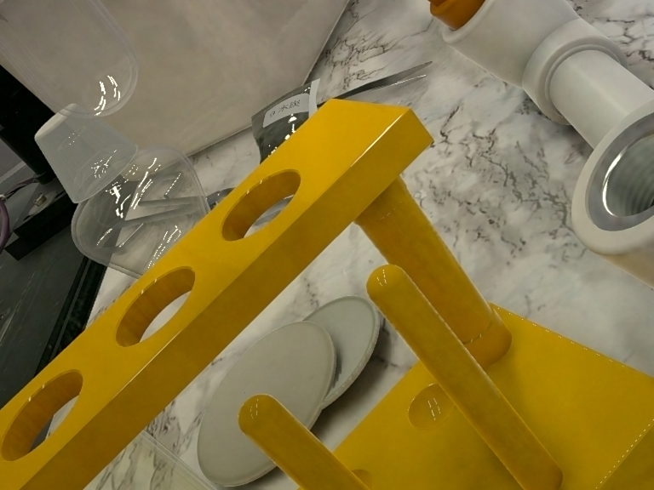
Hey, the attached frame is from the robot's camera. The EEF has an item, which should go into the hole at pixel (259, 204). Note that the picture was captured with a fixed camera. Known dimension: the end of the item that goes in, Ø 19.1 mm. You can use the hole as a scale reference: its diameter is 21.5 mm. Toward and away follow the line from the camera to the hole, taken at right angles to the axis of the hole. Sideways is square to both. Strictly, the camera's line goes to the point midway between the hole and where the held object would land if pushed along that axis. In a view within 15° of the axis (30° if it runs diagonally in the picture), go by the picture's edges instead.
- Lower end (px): (119,109)
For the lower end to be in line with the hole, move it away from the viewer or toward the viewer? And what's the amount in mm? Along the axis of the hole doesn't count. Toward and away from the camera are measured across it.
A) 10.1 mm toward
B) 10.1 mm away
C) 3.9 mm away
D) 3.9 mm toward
B
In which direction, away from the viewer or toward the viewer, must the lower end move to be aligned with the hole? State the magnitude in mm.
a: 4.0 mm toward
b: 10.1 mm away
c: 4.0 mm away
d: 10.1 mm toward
b
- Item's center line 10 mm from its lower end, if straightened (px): (81,67)
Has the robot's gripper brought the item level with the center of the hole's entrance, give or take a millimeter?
No
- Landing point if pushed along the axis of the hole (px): (241,244)
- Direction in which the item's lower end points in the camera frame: [0.57, 0.75, 0.33]
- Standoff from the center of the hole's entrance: 37.0 mm
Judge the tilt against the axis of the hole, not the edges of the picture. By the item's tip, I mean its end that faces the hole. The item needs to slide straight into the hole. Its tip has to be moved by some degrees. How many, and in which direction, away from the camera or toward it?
8 degrees, away from the camera.
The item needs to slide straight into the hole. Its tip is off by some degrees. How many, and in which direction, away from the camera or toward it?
8 degrees, toward the camera.
